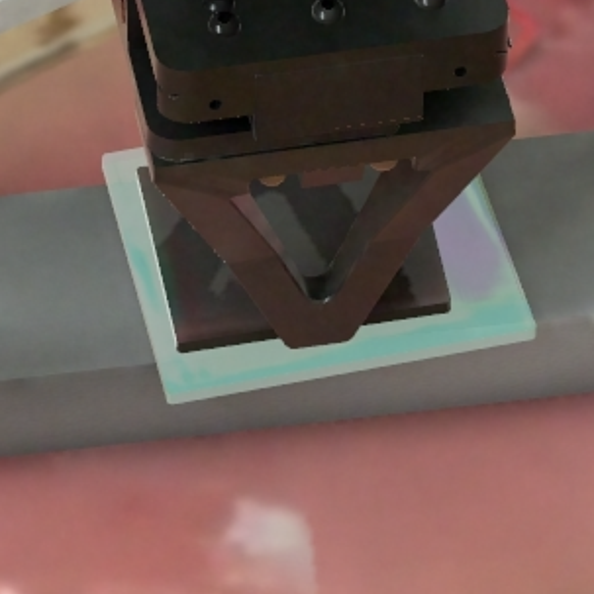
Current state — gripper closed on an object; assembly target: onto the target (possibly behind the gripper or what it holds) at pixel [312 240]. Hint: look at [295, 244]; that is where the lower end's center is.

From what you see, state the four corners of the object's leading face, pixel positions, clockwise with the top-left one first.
[133, 178], [408, 139], [460, 312], [178, 353]
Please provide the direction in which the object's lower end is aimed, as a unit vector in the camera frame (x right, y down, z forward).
[0.03, 0.72, 0.69]
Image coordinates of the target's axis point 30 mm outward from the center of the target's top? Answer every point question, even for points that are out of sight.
[311, 133]
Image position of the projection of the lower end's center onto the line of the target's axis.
[311, 200]
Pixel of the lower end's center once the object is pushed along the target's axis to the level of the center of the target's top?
[295, 283]
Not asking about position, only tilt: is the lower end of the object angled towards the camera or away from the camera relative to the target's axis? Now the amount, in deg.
0°
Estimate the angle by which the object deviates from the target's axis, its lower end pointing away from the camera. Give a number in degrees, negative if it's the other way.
0
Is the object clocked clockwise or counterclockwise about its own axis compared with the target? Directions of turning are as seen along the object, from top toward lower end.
Clockwise
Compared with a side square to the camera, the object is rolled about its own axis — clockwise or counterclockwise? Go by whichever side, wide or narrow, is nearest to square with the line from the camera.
Counterclockwise
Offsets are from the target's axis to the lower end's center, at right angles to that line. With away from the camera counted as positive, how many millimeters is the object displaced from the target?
-12.1 mm
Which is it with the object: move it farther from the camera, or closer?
Move it farther from the camera, 12.1 mm.
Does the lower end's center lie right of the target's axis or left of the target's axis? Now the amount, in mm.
3.3 mm left
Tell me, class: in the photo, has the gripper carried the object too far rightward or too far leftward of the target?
It has carried it too far leftward.
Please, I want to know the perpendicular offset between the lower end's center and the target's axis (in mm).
12.5
